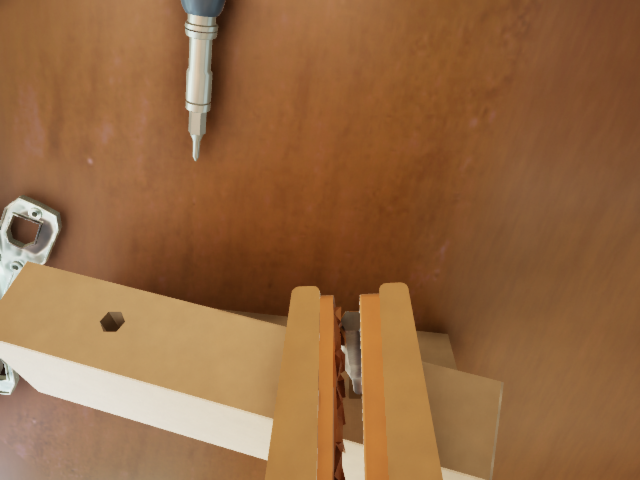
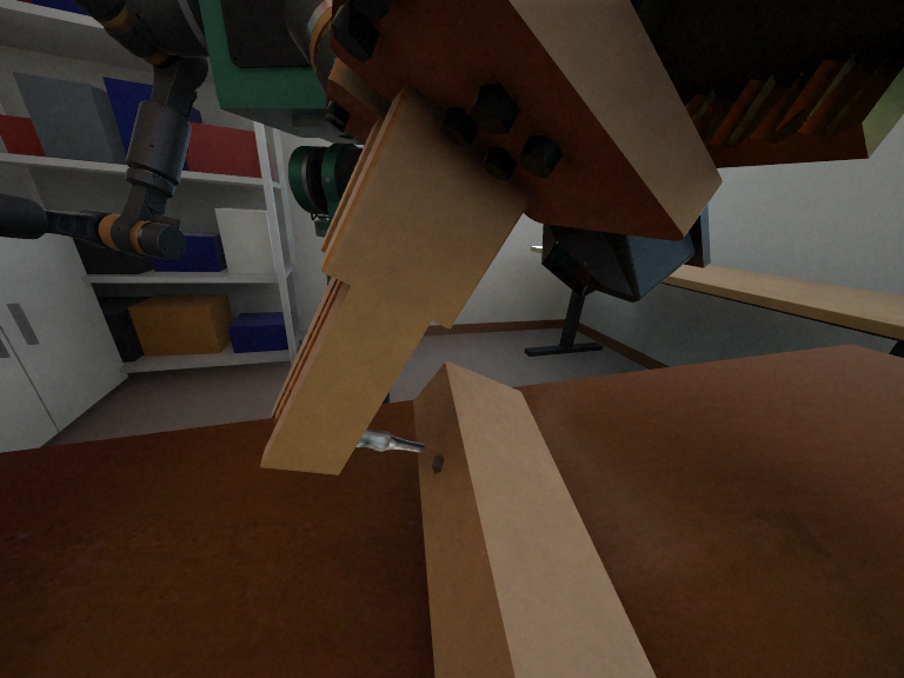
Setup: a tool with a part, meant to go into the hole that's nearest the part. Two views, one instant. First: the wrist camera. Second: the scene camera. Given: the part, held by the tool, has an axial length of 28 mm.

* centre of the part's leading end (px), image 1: (359, 389)
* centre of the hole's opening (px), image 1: (356, 387)
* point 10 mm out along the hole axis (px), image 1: (357, 367)
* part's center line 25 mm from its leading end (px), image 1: (353, 330)
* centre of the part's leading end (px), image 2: (423, 448)
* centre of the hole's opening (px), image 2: (437, 462)
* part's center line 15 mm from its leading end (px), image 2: (366, 438)
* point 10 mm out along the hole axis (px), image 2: (403, 455)
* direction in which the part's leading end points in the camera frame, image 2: [0.80, 0.34, 0.50]
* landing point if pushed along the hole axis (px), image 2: (443, 453)
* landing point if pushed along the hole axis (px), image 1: (358, 400)

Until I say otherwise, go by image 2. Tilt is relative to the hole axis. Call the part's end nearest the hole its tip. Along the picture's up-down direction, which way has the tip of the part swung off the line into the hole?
Upward

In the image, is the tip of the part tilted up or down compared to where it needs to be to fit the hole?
up

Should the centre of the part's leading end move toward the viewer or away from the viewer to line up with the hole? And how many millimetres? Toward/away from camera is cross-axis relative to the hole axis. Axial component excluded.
away, 1.5 mm

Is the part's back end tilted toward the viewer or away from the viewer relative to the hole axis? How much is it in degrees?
toward, 3°

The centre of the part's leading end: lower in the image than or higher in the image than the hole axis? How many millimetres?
higher, 2.5 mm

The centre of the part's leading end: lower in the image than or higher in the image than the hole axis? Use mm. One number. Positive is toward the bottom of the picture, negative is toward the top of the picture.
-2.5
